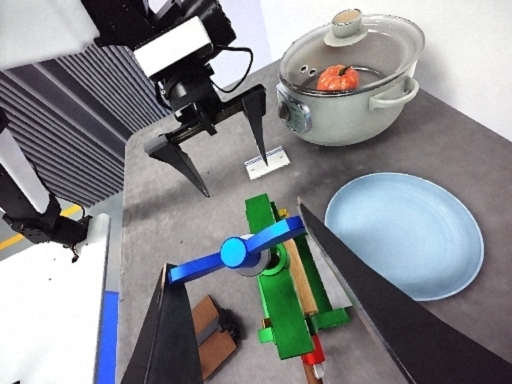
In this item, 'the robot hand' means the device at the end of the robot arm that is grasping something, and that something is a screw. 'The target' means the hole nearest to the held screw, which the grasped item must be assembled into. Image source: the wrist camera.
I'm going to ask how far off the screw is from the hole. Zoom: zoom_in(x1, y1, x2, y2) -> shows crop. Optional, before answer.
zoom_in(200, 210, 300, 310)
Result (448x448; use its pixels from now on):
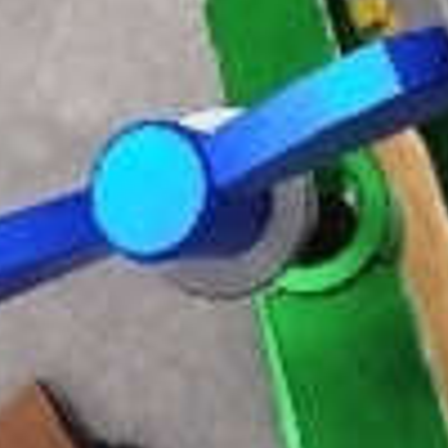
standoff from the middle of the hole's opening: 18.0 mm
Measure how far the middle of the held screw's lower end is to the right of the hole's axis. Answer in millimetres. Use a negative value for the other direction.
0.8
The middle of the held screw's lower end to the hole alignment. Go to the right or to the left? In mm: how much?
left, 0.8 mm
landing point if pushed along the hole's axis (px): [310, 232]
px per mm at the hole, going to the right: 5.5
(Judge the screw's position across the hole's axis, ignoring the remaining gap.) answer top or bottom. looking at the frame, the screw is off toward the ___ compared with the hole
bottom
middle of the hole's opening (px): [305, 205]
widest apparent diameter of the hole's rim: 117 px
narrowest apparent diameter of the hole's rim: 108 px
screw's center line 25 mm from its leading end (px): [232, 201]
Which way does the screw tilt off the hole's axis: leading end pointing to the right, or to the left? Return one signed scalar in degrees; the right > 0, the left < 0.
2
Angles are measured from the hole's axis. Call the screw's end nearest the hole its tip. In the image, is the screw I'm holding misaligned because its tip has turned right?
Yes
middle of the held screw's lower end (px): [284, 208]
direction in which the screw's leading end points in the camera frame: [0.31, 0.32, 0.89]
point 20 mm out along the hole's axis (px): [276, 176]
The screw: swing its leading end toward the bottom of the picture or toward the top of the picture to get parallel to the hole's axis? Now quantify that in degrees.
down, 10 degrees
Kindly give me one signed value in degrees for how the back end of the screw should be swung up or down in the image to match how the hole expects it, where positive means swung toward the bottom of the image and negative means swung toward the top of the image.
-10°
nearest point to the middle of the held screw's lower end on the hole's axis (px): [279, 179]
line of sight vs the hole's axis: 19 degrees
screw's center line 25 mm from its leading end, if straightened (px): [238, 166]
